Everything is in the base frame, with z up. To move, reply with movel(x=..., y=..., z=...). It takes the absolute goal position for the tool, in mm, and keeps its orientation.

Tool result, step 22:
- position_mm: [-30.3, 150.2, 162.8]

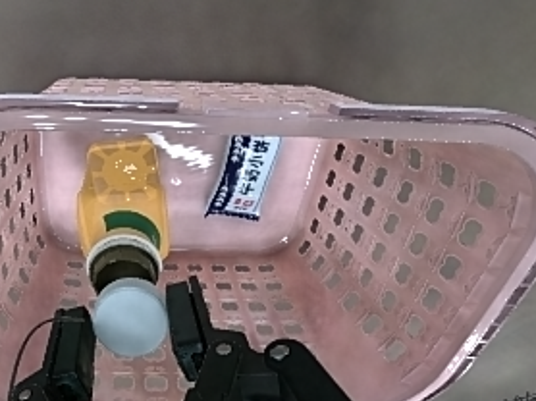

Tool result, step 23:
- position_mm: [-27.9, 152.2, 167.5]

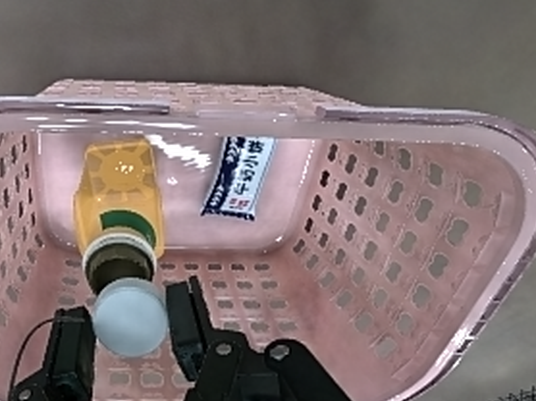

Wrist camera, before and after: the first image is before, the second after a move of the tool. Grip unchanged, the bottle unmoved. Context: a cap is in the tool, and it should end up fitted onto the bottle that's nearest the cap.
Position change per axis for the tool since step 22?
[2.4, 2.0, 4.7]
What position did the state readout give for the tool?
[-27.9, 152.2, 167.5]
